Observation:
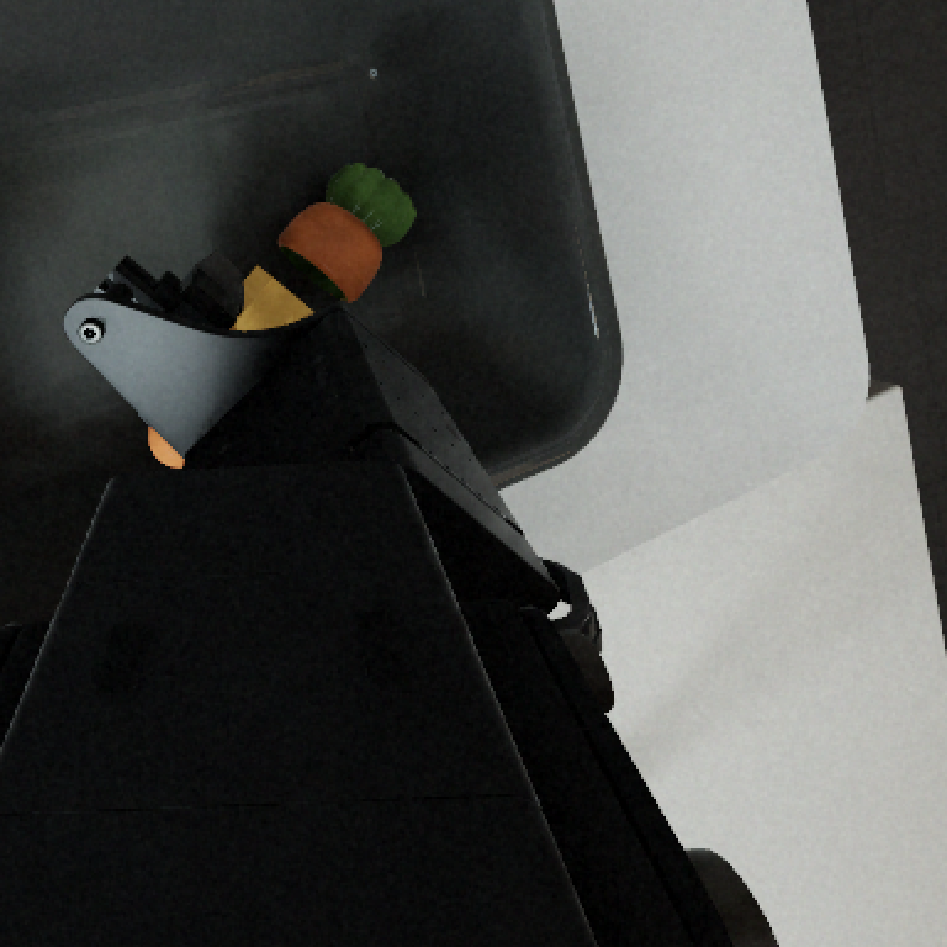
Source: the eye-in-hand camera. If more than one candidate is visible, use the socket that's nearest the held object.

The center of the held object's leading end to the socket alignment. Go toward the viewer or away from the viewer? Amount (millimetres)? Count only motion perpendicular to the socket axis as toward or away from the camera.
Unclear from this view: probably between 2 mm away and 25 mm away. A closer look or another angle would help.
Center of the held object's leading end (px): [293, 294]
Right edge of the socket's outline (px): [345, 300]
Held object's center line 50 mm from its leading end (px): [195, 414]
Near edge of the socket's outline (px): [317, 267]
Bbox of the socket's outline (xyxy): [280, 246, 345, 299]
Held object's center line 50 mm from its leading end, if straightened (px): [192, 417]
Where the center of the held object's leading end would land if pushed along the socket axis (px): [316, 266]
